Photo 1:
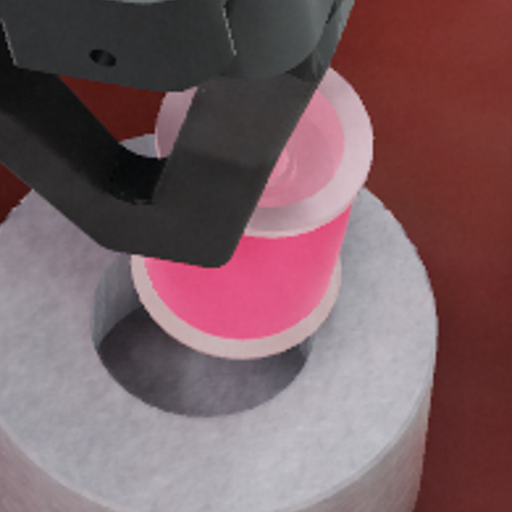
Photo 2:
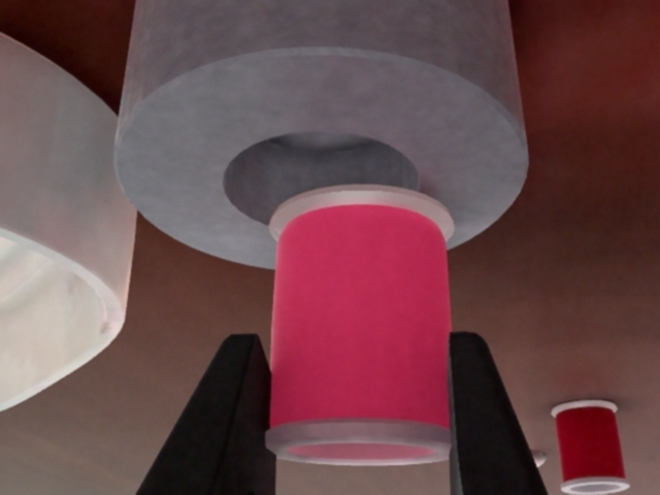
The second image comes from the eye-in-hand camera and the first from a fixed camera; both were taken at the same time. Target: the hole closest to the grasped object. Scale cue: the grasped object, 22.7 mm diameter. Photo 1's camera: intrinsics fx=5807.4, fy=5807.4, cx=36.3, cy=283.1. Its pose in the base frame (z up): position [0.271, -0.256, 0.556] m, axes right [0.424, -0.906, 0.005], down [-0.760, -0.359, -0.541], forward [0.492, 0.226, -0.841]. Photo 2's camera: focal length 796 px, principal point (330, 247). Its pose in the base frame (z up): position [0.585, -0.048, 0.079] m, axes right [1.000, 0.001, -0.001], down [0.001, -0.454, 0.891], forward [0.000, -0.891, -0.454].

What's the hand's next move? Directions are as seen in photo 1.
Swing the grasped object's rear end 5° left and 3° farther from the camera, pivoting on its leading end. Move the grasped object 3 mm left and 4 mm closer to the camera. Then guide it straight in.
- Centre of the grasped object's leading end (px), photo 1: (235, 269)
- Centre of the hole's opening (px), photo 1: (202, 320)
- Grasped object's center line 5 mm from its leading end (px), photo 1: (240, 245)
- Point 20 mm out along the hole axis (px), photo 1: (208, 218)
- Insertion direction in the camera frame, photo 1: [-0.01, 0.54, 0.84]
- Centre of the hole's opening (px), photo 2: (321, 188)
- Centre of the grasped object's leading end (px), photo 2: (361, 223)
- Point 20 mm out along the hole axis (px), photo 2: (320, 339)
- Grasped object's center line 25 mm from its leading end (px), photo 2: (361, 428)
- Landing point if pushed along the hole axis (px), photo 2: (360, 194)
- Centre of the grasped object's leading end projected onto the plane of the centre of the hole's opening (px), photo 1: (233, 290)

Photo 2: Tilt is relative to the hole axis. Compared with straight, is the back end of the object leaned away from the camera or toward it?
Away from the camera

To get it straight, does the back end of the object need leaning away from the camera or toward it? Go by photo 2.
Toward the camera

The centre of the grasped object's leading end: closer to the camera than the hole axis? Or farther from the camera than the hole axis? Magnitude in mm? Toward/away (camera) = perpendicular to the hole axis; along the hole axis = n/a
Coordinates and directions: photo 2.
Farther, 2 mm

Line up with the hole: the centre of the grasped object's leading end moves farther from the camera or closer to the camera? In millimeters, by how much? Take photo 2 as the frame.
Closer, 2 mm
